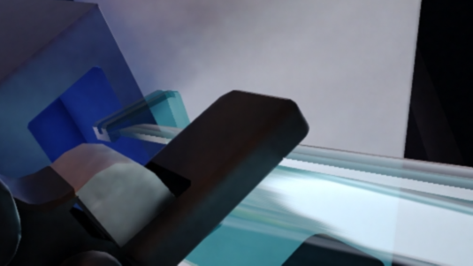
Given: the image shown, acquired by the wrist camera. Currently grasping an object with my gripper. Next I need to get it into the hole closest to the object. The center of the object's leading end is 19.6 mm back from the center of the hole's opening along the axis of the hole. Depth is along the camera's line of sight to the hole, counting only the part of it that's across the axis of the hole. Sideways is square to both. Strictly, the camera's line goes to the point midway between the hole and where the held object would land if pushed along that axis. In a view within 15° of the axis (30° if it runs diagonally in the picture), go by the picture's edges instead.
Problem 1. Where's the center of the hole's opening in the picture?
(100, 152)
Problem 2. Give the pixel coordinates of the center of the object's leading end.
(155, 174)
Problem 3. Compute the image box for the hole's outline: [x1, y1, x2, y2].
[25, 62, 158, 235]
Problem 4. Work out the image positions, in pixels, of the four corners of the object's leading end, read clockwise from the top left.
(91, 124), (162, 87), (210, 217), (148, 261)
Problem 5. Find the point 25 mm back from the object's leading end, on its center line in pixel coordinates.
(210, 189)
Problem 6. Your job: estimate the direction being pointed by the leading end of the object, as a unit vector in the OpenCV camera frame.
[-0.58, -0.04, 0.81]
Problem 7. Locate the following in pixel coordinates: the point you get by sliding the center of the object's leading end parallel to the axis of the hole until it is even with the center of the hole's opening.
(111, 156)
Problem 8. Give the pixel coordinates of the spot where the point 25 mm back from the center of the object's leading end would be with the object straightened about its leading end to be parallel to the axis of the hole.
(224, 201)
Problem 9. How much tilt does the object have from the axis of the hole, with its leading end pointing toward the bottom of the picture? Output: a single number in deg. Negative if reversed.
+3
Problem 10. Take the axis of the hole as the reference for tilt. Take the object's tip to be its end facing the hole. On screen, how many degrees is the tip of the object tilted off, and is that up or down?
3°, down
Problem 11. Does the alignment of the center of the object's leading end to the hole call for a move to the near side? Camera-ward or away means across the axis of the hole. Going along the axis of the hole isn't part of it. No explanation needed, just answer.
Yes
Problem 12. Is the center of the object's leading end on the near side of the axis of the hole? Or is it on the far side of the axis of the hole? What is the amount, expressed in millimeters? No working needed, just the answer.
4.8 mm to the far side
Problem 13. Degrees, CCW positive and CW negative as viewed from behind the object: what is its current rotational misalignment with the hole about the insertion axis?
-14°
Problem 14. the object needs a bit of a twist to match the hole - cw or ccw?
ccw
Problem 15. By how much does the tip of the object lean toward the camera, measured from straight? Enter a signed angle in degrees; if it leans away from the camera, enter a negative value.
-14°
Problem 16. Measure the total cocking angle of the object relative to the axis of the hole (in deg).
15
